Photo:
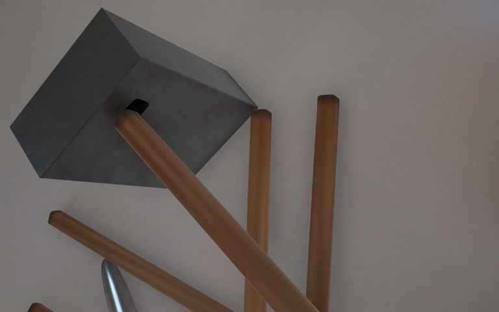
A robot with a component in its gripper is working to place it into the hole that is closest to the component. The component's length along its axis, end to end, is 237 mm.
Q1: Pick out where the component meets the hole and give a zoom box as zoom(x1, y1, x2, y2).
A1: zoom(40, 80, 170, 210)
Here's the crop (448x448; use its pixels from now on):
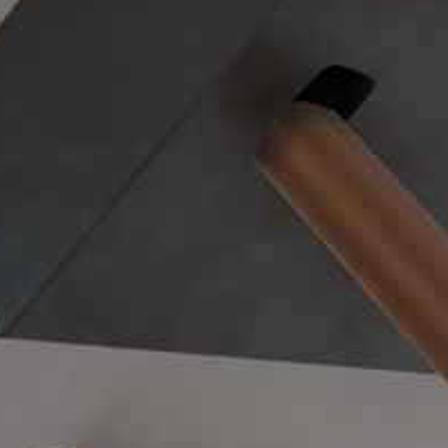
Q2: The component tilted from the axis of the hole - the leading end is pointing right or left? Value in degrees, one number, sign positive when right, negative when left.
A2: -5
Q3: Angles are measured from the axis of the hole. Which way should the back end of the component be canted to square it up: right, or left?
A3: It should be canted left.
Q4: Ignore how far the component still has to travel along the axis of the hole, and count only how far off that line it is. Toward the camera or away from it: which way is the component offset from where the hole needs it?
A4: Toward
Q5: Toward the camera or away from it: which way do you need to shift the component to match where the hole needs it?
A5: Away
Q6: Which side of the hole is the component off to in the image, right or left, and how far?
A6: Left, 4.4 mm
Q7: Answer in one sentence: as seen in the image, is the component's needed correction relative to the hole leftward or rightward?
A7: Its needed correction is rightward.
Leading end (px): (291, 131)
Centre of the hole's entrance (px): (328, 101)
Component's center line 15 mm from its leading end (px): (385, 237)
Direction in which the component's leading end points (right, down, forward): [-0.65, -0.66, 0.38]
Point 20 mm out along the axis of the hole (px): (439, 251)
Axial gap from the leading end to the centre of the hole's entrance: 2.2 mm
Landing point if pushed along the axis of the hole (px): (279, 115)
